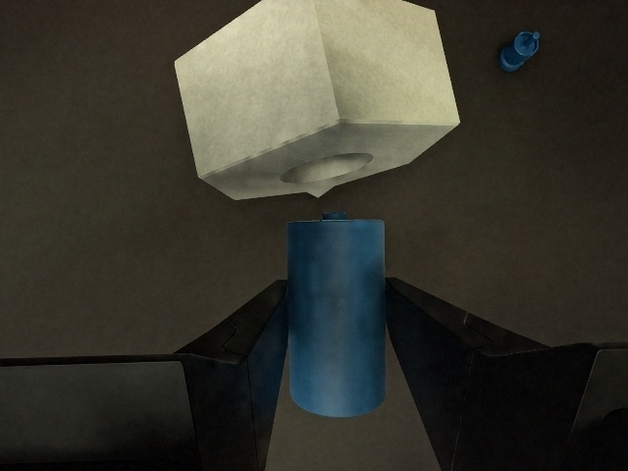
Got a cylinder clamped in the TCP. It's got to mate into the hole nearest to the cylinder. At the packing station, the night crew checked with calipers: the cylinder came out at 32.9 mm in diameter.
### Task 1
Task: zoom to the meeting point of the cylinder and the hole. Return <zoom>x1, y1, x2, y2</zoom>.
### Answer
<zoom>140, 70, 530, 460</zoom>
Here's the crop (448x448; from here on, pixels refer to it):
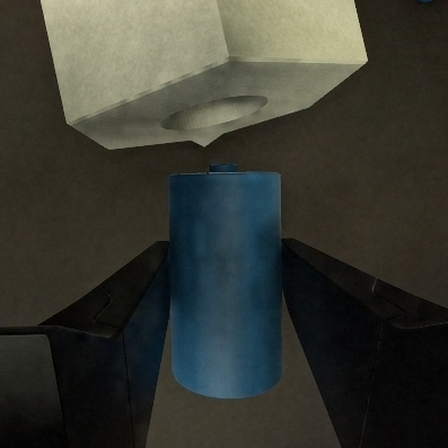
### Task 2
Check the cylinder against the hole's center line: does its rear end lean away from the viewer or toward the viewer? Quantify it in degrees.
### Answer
2° away
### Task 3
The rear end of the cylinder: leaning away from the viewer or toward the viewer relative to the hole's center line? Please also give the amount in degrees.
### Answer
2° away
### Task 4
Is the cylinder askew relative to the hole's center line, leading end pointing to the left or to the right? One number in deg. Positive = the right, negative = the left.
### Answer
11
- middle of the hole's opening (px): [213, 114]
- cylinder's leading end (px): [223, 164]
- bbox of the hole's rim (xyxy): [160, 95, 268, 130]
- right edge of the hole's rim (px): [268, 101]
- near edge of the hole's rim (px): [211, 101]
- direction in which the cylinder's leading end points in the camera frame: [-0.02, -1.00, -0.02]
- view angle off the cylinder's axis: 87°
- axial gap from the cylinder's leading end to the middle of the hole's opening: 16.3 mm
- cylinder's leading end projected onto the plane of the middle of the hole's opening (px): [211, 110]
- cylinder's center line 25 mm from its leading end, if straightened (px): [241, 246]
